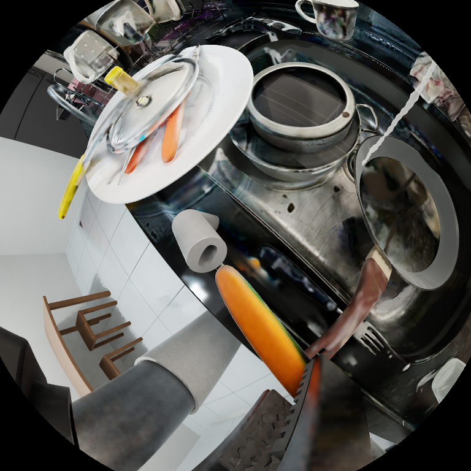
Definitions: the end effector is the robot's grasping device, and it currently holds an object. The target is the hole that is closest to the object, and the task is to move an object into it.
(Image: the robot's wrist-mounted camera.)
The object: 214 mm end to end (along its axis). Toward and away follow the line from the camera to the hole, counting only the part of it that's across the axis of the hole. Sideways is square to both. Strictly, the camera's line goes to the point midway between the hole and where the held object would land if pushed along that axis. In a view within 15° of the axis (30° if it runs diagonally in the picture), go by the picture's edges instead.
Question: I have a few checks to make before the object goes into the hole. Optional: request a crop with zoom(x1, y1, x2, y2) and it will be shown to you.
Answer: zoom(170, 190, 320, 340)
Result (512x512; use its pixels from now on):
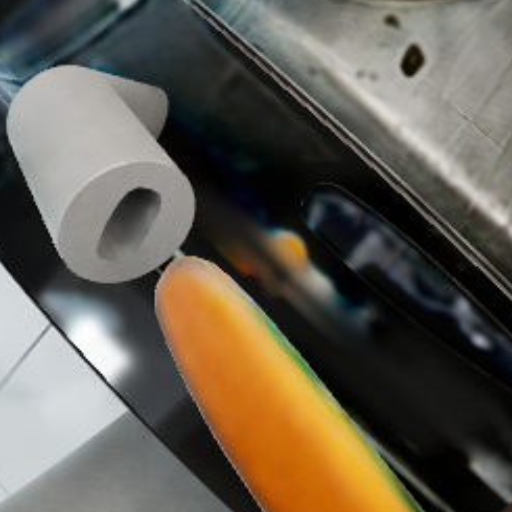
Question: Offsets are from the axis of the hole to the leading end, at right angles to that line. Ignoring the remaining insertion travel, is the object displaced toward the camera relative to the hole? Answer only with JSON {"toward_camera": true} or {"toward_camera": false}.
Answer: {"toward_camera": true}
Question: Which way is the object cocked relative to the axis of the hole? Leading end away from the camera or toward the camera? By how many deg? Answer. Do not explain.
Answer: away, 0.7 deg
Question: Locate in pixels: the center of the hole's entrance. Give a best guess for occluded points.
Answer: [129, 225]
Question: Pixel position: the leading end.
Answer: [174, 275]
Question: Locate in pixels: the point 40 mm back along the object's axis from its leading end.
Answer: [306, 463]
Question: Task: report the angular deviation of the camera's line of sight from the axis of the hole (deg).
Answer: 43.0 deg
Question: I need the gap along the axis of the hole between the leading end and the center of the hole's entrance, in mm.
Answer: 22.2 mm
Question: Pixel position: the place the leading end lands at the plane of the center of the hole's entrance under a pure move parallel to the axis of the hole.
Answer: [126, 202]
